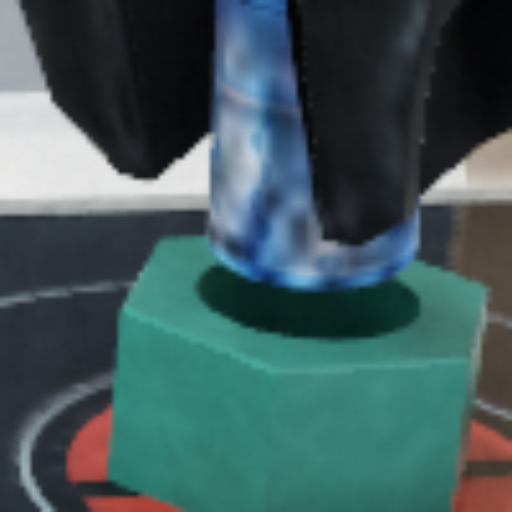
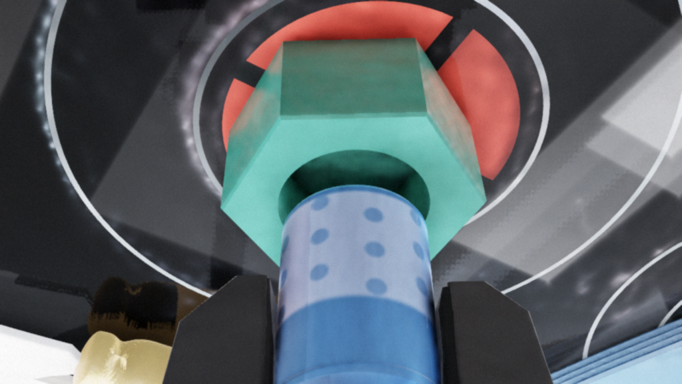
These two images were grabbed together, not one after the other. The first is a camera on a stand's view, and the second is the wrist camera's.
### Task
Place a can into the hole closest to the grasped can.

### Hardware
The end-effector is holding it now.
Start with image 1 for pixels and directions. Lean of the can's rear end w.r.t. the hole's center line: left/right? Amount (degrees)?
3 deg left
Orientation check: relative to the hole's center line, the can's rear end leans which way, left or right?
left
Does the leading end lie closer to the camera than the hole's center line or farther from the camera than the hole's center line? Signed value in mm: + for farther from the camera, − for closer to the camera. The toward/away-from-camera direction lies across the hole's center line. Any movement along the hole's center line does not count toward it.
0.0
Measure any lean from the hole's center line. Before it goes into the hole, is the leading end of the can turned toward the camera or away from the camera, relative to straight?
away
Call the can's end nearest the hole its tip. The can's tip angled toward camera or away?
away
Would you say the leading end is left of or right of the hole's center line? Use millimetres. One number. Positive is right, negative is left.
-0.2
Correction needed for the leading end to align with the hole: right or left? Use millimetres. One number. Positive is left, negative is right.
-0.2
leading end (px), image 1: [311, 250]
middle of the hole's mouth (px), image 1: [308, 295]
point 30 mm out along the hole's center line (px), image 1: [337, 19]
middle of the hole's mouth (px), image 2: [353, 207]
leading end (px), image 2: [354, 231]
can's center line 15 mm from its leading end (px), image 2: [356, 314]
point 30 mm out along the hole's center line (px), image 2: [362, 373]
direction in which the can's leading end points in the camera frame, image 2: [0.00, -0.73, 0.68]
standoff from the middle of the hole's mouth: 5.0 mm
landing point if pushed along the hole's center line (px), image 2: [353, 207]
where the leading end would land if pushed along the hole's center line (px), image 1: [307, 295]
